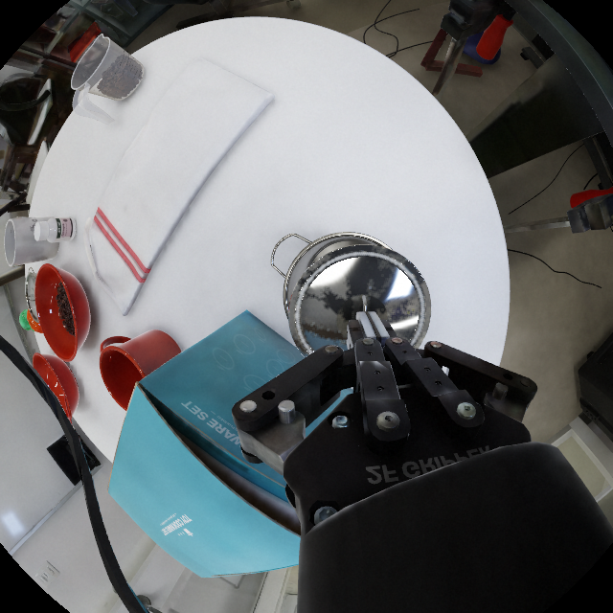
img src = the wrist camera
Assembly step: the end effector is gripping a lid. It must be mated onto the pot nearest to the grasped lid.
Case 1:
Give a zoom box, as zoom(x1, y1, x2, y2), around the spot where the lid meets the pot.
zoom(230, 180, 480, 430)
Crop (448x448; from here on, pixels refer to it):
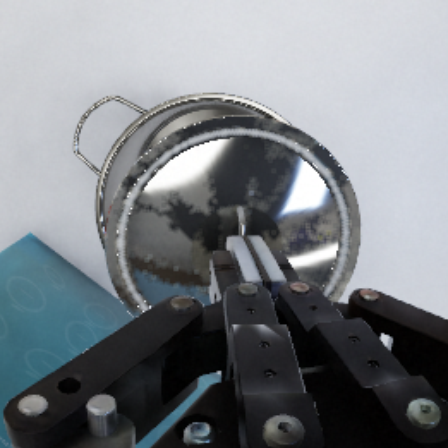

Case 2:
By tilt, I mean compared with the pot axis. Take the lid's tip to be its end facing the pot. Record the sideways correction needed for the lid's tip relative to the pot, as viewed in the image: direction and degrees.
Right, 6°

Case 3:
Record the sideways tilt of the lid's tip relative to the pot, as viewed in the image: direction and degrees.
Left, 6°

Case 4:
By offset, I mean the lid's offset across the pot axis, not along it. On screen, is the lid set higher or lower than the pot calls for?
lower

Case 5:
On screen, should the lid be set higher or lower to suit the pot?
higher

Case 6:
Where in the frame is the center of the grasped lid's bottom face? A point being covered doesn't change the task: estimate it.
(235, 245)

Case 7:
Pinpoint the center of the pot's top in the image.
(210, 212)

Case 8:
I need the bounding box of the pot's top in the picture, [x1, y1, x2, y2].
[95, 92, 328, 321]

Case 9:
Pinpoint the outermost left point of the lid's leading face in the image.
(121, 244)

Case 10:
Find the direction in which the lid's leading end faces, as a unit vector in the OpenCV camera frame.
[0.06, -0.33, 0.94]

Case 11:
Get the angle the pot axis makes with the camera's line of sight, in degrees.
12°

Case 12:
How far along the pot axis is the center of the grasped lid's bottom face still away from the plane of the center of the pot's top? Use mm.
Hard to tell when looking along the axis: probably 10 to 30 mm. A look from the side would settle it.

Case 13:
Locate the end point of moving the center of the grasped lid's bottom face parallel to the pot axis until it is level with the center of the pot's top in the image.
(235, 236)

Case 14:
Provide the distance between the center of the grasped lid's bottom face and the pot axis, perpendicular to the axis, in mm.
14 mm
